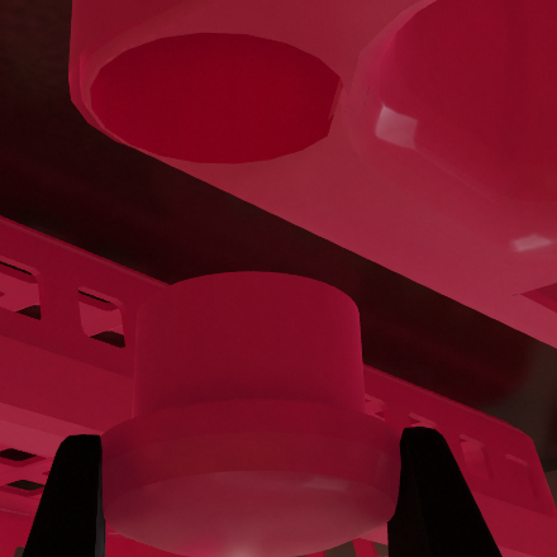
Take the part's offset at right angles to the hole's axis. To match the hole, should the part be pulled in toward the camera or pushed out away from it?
Pulled in
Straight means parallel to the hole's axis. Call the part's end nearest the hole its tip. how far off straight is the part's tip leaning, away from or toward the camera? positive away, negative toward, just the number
+2°
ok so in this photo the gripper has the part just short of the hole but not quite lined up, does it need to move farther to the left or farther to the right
farther to the left
